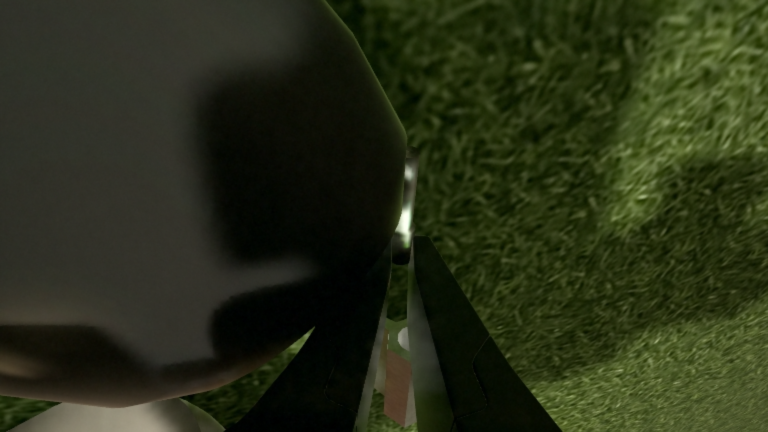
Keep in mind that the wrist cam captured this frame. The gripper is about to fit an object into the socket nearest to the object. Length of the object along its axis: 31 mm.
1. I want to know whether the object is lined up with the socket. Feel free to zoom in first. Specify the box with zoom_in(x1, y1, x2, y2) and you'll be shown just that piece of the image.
zoom_in(240, 160, 510, 430)
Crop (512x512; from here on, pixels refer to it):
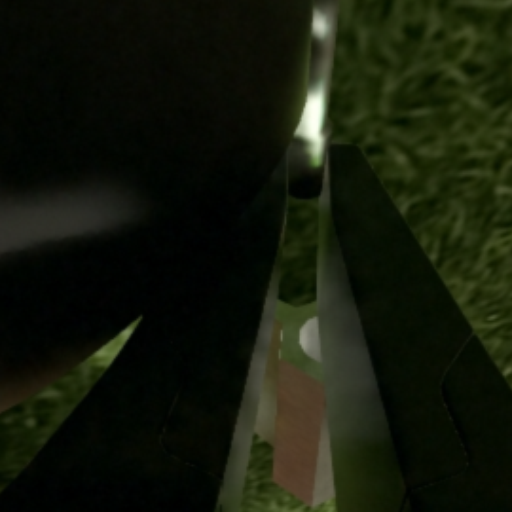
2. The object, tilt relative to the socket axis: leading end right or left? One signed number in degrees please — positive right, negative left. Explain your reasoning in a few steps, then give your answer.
Leading end at (304, 182)
20 mm back along its center line: (314, 63)
If it were straight, that would be at (312, 62)
The difference has a component of 2.3 px right
At about 8.61 px/mm, that's 2.3 / 8.61 = 0.3 mm
Its back end leans asin(0.3 / 20) = 1° that way, so its leading end points left
Answer: -1
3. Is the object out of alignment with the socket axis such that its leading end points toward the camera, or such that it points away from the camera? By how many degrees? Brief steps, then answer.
Leading end at (304, 182)
20 mm back along its center line: (314, 63)
If it were straight, that would be at (312, 62)
The difference has a component of 1.7 px toward the camera
At about 5.3 px/mm, that's 1.7 / 5.3 = 0.3 mm
Its back end leans asin(0.3 / 20) = 1° that way, so its leading end points away from the camera
Answer: Away, 1 deg
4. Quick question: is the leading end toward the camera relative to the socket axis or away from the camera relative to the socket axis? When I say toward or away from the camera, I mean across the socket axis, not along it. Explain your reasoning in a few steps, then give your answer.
Leading end at (304, 182), socket at (328, 338)
Gap along the axis ≈ 29.3 mm
Pushed straight in, it lands at (294, 318)
Its miss has a component of 16.4 px away from the camera
Scale that way ≈ 5.55 px/mm
Offset = 16.4 / 5.55 = 3.0 mm
Answer: Away
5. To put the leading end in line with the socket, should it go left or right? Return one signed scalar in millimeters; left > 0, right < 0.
-5.3
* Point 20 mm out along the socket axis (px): (338, 250)
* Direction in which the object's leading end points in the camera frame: [-0.04, 0.75, 0.67]
